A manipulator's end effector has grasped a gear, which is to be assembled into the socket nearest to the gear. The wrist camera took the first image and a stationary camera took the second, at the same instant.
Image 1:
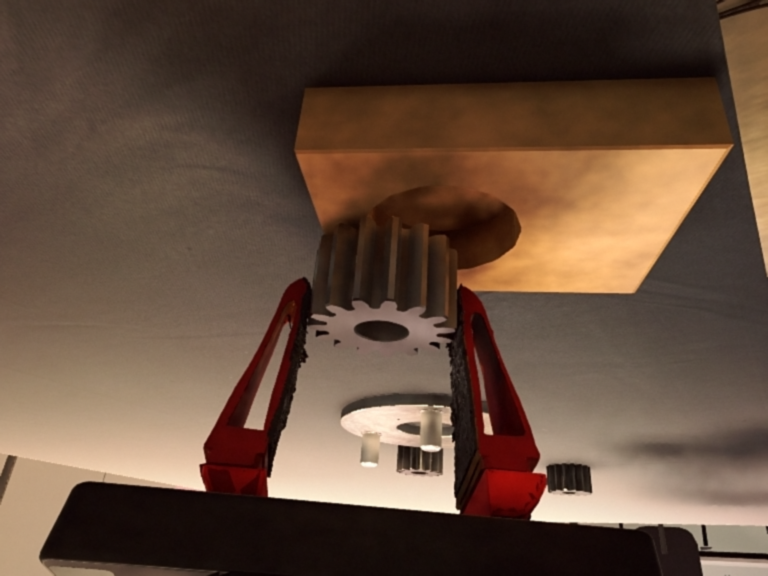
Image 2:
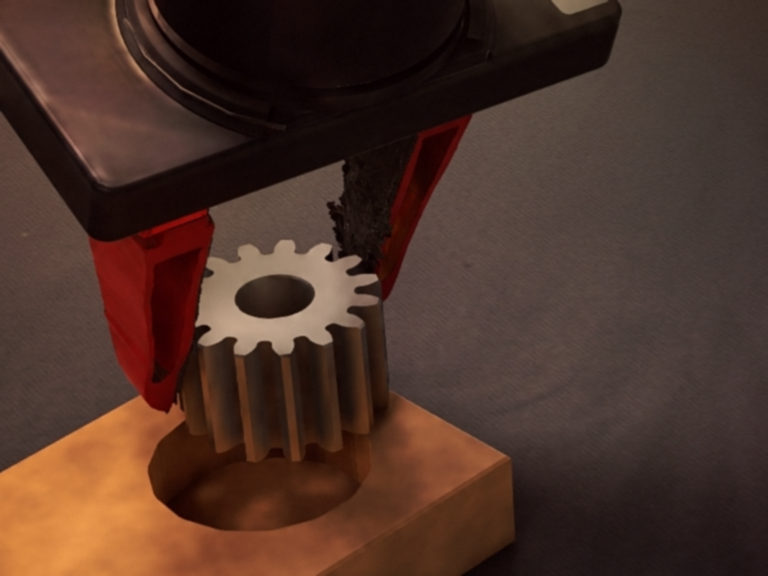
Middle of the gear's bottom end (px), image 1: (386, 254)
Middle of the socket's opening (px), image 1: (441, 233)
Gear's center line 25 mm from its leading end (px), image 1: (381, 330)
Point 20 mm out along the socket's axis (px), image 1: (439, 296)
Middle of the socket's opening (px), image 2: (260, 462)
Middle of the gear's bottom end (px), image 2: (286, 401)
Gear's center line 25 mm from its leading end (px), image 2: (274, 297)
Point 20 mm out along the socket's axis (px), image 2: (251, 378)
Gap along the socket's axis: 0.1 cm
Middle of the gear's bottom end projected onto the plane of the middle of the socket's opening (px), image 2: (286, 404)
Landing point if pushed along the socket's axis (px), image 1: (387, 252)
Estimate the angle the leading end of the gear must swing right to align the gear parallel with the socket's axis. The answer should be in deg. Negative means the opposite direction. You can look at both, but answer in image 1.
0
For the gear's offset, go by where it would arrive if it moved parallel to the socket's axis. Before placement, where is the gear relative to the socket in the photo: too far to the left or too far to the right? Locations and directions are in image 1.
It's too far to the left.
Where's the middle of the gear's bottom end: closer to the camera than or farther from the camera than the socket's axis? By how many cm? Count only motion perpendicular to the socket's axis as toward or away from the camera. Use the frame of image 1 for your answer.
Farther, 1.2 cm
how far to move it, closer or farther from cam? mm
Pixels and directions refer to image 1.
closer, 12 mm
